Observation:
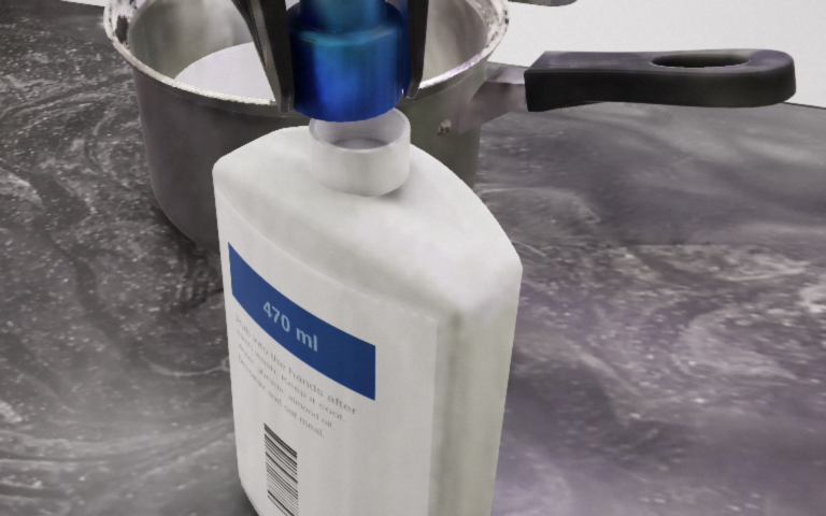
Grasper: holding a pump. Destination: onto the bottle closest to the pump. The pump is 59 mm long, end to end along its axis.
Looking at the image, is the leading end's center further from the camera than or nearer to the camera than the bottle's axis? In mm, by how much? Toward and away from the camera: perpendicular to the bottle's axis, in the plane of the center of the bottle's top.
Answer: 2.9 mm further

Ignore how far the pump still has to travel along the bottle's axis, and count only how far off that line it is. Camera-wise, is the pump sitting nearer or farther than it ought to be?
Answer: farther

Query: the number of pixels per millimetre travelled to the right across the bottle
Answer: 3.9

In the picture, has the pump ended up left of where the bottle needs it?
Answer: Yes

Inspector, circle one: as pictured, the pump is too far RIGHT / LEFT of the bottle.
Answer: Left

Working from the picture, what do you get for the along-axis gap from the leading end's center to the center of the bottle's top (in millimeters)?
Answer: 7.4

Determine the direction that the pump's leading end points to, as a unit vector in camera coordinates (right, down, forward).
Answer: [-0.02, 0.80, 0.60]

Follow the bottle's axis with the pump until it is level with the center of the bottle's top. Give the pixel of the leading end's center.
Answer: [344, 119]

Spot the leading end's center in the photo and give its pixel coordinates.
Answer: [343, 94]

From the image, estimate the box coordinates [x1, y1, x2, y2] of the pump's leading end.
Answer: [284, 67, 402, 123]

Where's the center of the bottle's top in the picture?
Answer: [359, 125]

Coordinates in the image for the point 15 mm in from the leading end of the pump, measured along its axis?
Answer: [342, 40]
